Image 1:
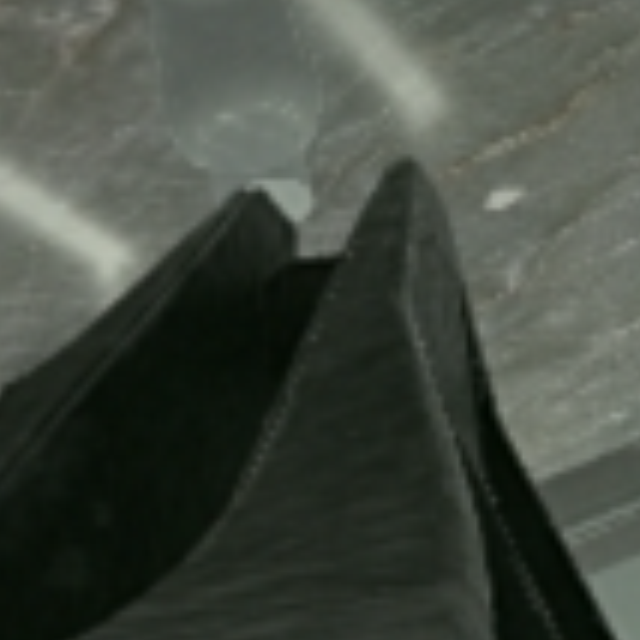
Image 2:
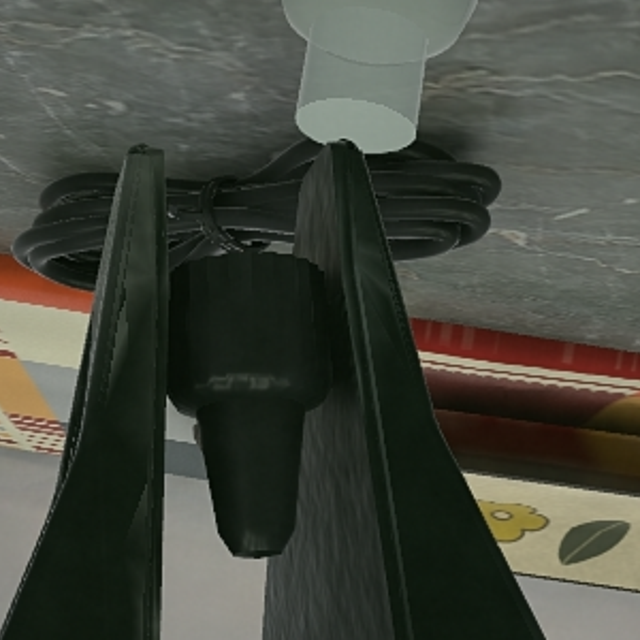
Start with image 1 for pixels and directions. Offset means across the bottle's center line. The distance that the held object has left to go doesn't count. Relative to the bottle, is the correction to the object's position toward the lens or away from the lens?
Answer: Away from the lens
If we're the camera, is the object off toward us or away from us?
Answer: toward us
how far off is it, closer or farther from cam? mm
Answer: closer, 7 mm
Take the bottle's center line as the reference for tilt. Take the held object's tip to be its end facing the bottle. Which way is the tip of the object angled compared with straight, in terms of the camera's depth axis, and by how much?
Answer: Toward the camera, 7°
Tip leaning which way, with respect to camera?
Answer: Toward the camera.
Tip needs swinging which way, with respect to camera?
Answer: Away from the camera.
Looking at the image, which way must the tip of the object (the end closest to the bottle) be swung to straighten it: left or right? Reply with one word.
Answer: left
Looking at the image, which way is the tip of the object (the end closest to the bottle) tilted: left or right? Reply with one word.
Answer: right
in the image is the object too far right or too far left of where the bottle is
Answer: too far right
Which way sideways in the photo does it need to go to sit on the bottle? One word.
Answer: left
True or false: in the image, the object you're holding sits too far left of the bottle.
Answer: False
